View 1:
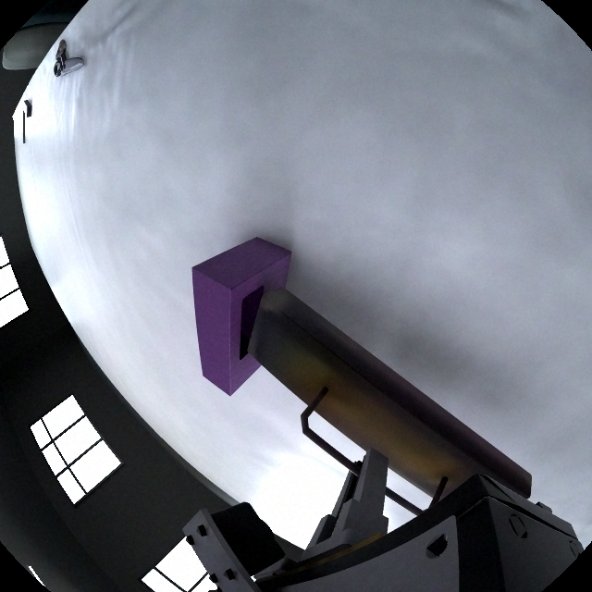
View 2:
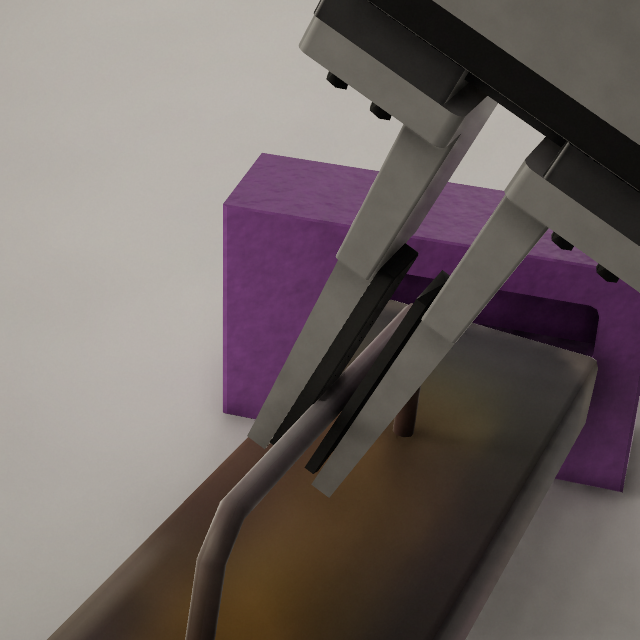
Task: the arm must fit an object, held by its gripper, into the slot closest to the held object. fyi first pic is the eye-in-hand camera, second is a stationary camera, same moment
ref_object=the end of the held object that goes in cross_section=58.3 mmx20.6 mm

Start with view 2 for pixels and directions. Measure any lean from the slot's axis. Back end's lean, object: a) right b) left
b
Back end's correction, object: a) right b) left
a
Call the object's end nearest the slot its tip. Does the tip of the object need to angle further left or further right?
Further left
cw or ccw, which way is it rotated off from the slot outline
cw
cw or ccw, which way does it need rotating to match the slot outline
ccw
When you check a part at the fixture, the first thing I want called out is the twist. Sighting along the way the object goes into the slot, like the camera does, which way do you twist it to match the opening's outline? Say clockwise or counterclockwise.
counterclockwise
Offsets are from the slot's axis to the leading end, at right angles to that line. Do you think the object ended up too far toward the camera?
No
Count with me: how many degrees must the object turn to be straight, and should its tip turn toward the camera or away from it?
6 degrees, toward the camera.
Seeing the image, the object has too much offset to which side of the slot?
The right
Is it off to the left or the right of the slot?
right
